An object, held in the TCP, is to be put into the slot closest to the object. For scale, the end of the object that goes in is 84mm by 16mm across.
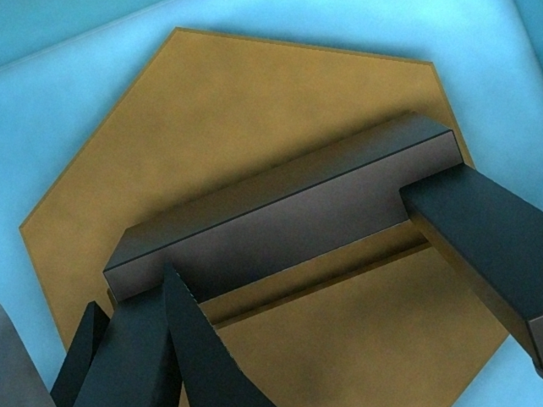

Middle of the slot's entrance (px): x=270, y=267
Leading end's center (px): x=280, y=196
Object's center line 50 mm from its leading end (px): x=294, y=255
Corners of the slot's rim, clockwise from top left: x=105, y=289, x=408, y=170, x=438, y=244, x=133, y=362
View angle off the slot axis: 7 degrees

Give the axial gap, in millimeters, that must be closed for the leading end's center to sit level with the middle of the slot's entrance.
Can't tell exactly from nearly end-on: about 0 to 21 mm. A side view would settle it.
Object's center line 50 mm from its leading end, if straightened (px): x=270, y=201
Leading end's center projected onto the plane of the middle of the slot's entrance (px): x=280, y=196

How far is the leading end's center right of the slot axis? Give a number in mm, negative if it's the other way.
+2.9

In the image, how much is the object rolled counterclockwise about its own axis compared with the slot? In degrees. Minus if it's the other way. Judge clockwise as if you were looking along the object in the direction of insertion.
+1

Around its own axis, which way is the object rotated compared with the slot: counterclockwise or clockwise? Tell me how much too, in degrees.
Counterclockwise, 1 degree

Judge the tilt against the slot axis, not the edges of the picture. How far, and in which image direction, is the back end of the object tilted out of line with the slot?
5° to the right

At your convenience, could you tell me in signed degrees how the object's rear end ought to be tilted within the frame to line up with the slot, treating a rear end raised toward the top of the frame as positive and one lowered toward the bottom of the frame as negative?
+13°

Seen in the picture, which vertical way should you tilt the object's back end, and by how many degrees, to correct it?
Up, 13°

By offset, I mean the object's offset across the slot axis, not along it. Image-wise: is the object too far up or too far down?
Too far up
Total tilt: 14 degrees
